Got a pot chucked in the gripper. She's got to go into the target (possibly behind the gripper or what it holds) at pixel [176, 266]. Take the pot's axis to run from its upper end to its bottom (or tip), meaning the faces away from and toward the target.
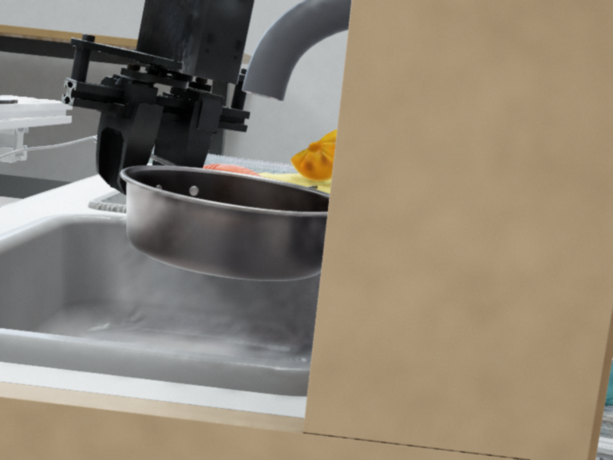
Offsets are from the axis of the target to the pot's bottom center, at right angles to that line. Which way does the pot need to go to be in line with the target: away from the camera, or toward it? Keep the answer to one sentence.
It needs to go away from the camera.

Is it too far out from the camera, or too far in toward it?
Too far in toward the camera, 4.6 mm.

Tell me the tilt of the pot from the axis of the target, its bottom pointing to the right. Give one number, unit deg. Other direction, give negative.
-3

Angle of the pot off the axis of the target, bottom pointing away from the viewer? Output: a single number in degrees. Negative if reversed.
2

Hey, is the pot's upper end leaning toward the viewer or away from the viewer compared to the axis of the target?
Toward

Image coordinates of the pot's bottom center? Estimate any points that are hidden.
(227, 256)

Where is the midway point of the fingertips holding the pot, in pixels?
(144, 195)

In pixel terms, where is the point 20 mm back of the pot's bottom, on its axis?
(234, 210)

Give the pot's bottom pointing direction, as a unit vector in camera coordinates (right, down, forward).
[-0.16, 0.97, 0.18]

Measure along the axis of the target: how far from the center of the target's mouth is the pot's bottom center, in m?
0.0076 m

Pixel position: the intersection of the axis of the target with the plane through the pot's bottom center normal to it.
(178, 249)

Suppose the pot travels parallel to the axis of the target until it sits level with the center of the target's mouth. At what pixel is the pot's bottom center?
(226, 273)
